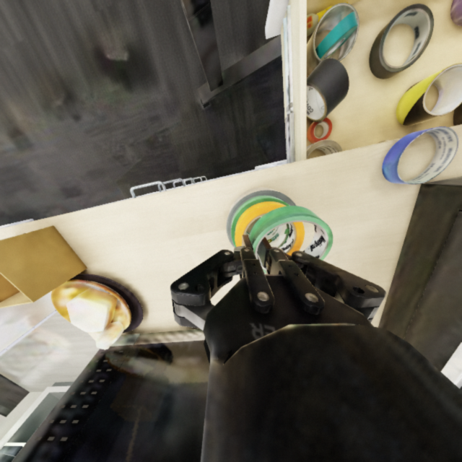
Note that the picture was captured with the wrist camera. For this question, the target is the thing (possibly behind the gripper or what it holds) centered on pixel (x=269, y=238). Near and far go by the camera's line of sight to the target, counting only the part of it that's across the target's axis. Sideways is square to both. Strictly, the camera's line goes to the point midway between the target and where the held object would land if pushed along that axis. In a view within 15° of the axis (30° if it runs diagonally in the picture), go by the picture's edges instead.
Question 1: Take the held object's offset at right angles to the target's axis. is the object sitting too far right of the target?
yes
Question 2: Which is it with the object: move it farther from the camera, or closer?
Move it farther from the camera, 7 mm.
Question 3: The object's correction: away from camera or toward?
Away from the camera.
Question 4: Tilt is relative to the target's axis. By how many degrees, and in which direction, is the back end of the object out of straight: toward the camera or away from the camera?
10°, away from the camera
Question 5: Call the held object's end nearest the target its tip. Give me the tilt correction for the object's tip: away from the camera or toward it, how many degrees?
Away from the camera, 10°
